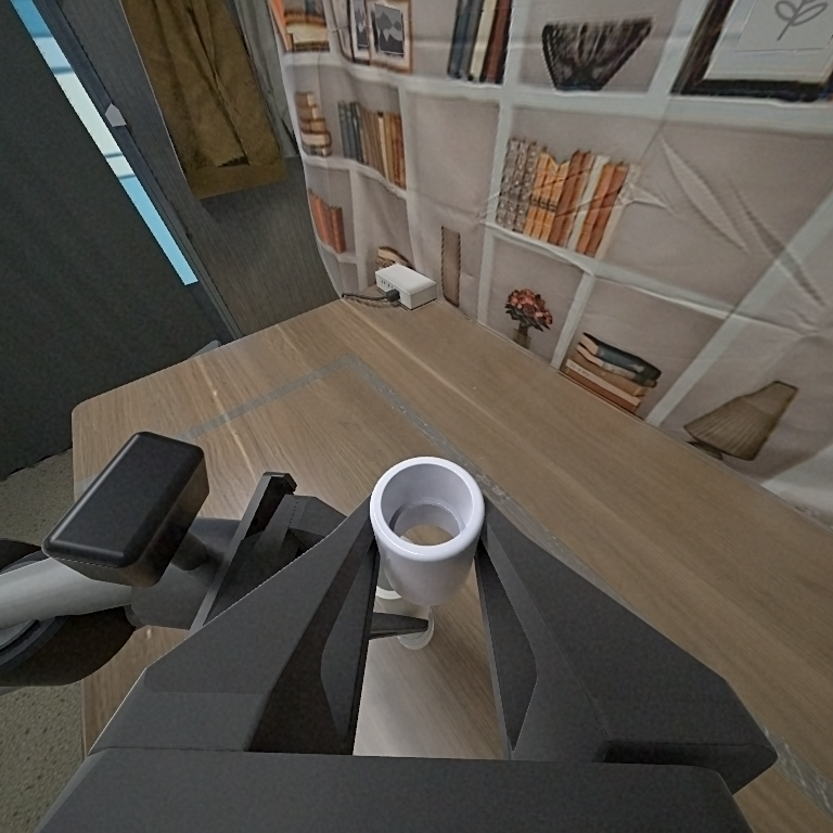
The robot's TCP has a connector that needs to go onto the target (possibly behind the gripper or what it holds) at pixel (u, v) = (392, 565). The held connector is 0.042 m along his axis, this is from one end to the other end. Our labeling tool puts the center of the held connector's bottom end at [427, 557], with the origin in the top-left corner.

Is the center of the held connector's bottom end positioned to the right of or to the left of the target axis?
Right
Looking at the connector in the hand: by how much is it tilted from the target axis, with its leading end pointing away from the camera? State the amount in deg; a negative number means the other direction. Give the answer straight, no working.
-4
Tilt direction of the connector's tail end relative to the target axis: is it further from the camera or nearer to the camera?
Further
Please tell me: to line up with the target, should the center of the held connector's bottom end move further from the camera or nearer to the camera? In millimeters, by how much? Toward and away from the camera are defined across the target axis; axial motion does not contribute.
Further, 5.8 mm
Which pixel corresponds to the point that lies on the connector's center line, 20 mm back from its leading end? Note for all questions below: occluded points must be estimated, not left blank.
[426, 534]
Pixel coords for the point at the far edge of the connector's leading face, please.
[416, 518]
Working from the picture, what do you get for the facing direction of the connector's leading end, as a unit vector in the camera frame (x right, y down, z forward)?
[0.03, 0.71, 0.71]
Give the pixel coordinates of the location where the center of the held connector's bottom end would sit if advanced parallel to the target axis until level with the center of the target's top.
[427, 569]
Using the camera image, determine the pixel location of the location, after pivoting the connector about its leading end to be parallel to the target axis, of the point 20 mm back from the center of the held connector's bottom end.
[425, 539]
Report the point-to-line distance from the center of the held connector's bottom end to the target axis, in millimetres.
15.3 mm
